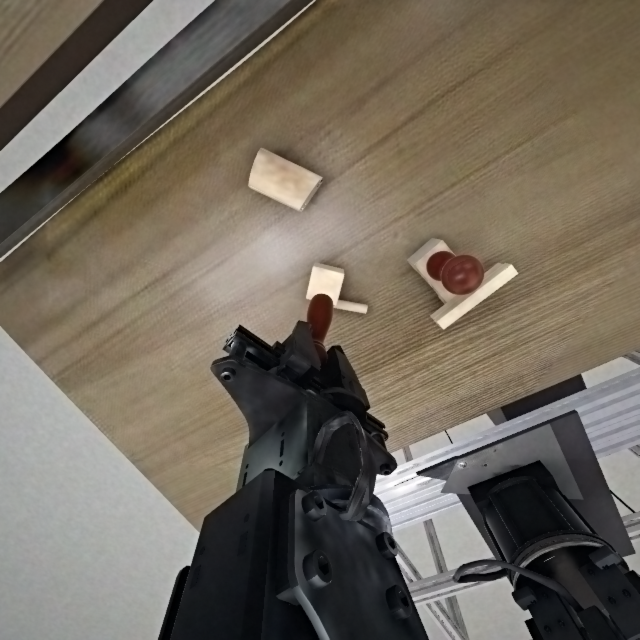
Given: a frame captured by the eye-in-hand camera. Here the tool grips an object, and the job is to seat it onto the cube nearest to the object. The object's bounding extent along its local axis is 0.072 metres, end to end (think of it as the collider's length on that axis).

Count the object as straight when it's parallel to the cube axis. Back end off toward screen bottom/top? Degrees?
Toward screen bottom, 15°
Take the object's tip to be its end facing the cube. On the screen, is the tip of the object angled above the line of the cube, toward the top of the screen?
Yes
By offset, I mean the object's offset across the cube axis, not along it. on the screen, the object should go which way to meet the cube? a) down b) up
b
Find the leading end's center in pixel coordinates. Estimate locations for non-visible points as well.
(322, 302)
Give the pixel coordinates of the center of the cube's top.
(324, 286)
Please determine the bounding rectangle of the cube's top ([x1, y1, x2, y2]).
[305, 266, 344, 306]
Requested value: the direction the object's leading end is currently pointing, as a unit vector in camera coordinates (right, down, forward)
[0.10, -0.56, 0.82]
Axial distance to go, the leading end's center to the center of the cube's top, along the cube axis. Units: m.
Hard to tell when looking along the axis: probably 0.021 to 0.049 m. A side view would settle it.
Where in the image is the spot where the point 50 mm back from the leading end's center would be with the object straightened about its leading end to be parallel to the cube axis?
(317, 324)
